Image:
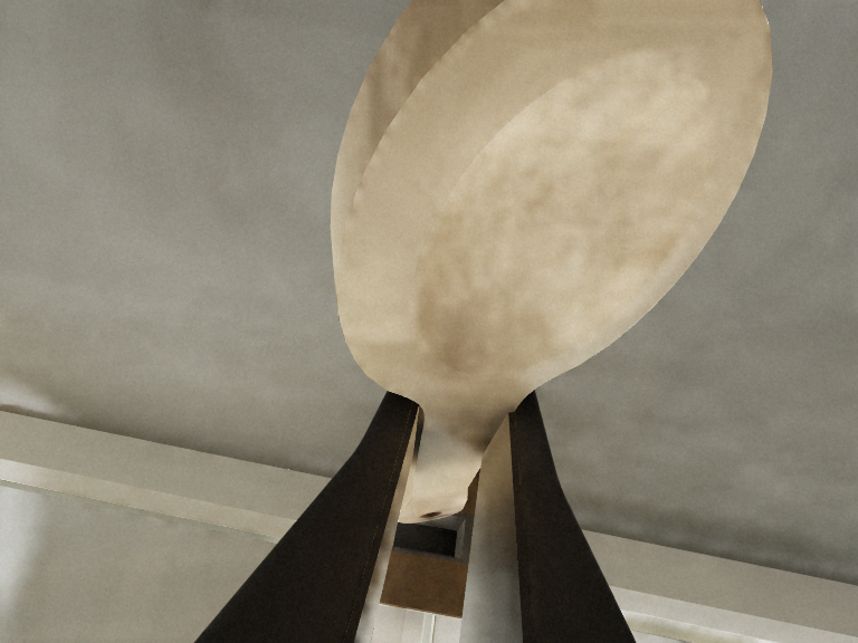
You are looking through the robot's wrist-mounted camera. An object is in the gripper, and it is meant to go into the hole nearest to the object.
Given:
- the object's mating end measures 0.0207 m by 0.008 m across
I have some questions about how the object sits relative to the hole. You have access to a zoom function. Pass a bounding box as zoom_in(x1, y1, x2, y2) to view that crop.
zoom_in(340, 430, 500, 590)
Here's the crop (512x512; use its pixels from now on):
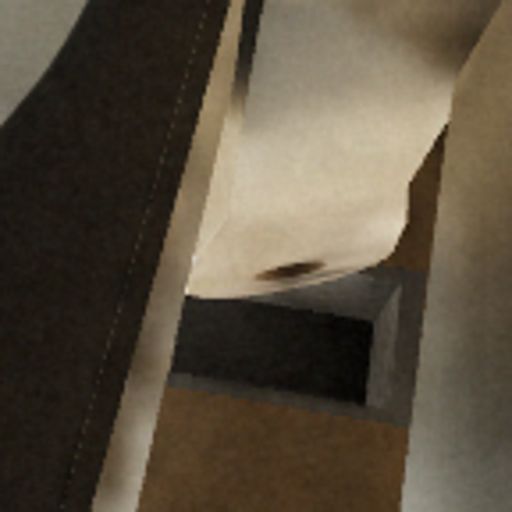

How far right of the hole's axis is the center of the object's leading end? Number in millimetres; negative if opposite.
-1.9

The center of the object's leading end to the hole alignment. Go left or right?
Right

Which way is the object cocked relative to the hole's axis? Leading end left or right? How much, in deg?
1° left

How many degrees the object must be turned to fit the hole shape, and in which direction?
19° clockwise

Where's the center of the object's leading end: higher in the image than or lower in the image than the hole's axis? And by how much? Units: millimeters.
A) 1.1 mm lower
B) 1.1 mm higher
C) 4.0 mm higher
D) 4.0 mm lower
C
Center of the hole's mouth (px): (283, 324)
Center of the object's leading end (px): (275, 249)
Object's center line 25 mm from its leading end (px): (294, 193)
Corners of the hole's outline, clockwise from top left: (182, 243), (401, 281), (389, 409), (160, 369)
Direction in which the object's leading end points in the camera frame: [-0.07, 0.56, 0.83]
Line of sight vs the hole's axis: 9°
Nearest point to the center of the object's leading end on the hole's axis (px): (294, 291)
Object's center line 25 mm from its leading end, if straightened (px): (289, 193)
